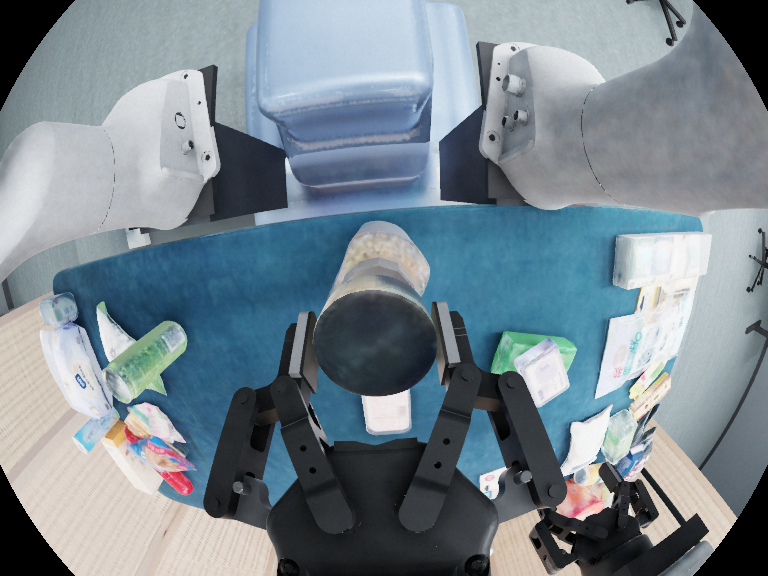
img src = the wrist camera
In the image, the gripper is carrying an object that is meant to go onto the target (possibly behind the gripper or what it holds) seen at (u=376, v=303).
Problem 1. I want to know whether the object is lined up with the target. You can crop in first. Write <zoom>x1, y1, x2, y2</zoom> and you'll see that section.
<zoom>260, 220, 460, 420</zoom>
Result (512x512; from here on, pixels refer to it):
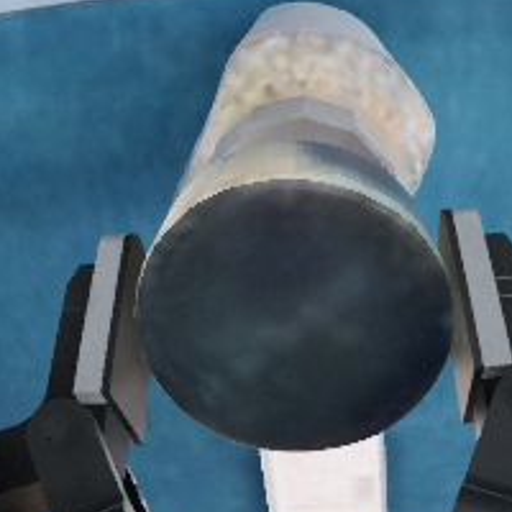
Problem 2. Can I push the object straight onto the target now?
Yes. It's lined up and straight, so push it straight on.
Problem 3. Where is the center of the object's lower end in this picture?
[295, 274]
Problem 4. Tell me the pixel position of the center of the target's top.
[299, 213]
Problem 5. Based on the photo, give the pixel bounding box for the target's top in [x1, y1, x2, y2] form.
[197, 113, 400, 303]
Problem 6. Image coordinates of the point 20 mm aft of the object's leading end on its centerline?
[293, 319]
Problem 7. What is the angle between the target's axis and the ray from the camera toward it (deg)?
21°
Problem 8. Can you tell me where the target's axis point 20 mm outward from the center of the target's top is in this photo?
[298, 243]
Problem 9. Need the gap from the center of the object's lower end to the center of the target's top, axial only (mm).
38.4 mm
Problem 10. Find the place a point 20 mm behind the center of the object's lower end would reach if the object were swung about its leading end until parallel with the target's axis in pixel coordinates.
[294, 319]
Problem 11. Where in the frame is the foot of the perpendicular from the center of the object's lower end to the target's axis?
[297, 277]
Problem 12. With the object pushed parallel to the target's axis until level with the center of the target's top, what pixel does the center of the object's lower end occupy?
[297, 211]
